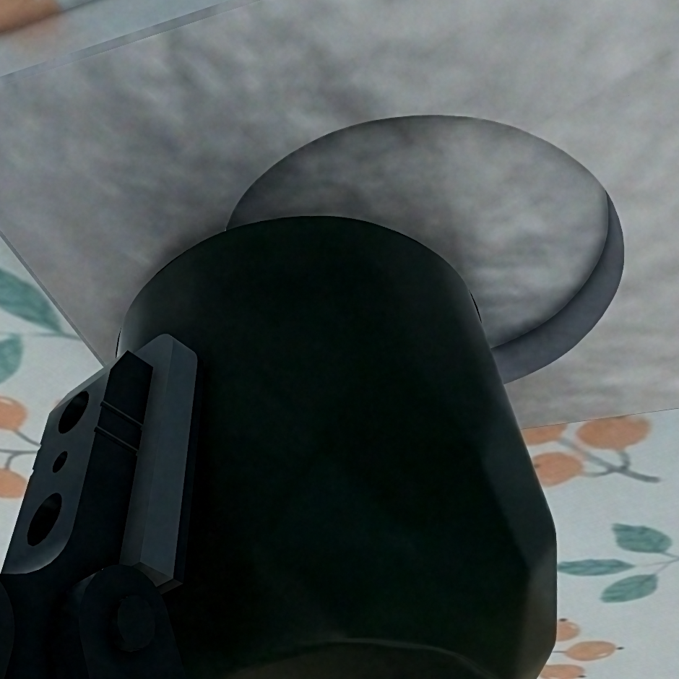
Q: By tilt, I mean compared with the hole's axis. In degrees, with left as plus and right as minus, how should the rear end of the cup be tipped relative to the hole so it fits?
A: +8°
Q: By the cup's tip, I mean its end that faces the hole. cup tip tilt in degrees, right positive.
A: -8
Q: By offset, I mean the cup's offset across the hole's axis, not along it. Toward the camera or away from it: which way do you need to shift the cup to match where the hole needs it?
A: Toward
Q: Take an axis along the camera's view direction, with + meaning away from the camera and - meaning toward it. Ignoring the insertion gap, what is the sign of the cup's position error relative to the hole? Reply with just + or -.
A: +
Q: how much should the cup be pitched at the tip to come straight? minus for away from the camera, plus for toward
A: +7°
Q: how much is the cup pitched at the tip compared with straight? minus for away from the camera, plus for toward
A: -7°
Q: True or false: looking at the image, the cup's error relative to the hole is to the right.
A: False
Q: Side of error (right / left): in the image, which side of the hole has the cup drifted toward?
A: Left
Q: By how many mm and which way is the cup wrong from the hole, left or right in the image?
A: 24 mm left
